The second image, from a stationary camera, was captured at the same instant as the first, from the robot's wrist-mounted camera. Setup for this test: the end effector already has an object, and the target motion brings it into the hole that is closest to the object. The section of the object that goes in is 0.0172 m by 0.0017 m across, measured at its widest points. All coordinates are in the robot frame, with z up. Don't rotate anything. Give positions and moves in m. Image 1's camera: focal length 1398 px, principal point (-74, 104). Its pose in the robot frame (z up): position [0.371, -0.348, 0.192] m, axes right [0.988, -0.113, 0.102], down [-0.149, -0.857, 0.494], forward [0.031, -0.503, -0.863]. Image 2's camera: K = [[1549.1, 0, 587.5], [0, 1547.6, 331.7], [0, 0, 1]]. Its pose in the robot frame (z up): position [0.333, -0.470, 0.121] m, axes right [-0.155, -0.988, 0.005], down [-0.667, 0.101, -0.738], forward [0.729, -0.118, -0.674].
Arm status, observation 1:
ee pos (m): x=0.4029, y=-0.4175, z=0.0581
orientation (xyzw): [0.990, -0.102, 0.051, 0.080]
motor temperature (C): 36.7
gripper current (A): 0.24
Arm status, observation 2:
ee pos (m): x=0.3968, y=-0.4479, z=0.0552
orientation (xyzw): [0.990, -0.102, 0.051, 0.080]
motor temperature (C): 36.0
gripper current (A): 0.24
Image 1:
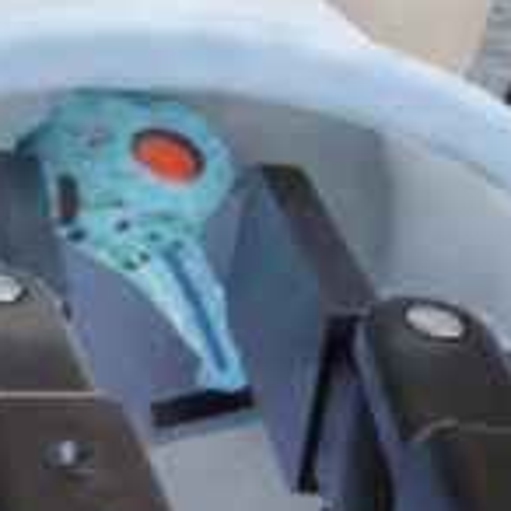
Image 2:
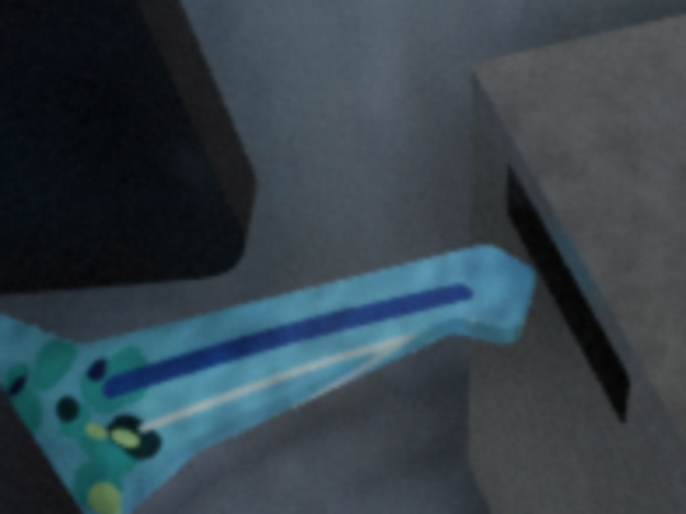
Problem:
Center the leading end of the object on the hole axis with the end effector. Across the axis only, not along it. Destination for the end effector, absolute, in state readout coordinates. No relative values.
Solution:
x=0.3946, y=-0.4485, z=0.0551

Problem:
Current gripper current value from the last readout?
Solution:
0.24 A

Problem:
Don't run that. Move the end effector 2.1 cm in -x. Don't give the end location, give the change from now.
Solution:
x=-0.0210, y=0.0000, z=0.0000
